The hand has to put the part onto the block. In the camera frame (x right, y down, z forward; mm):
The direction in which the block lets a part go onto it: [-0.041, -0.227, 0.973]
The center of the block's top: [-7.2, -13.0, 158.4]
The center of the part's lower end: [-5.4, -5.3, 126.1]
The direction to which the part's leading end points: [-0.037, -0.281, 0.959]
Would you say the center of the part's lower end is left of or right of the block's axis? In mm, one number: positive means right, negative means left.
0
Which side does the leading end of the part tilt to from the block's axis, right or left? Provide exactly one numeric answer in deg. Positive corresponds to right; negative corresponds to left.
0
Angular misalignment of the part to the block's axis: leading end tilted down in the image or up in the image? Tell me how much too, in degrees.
3° up
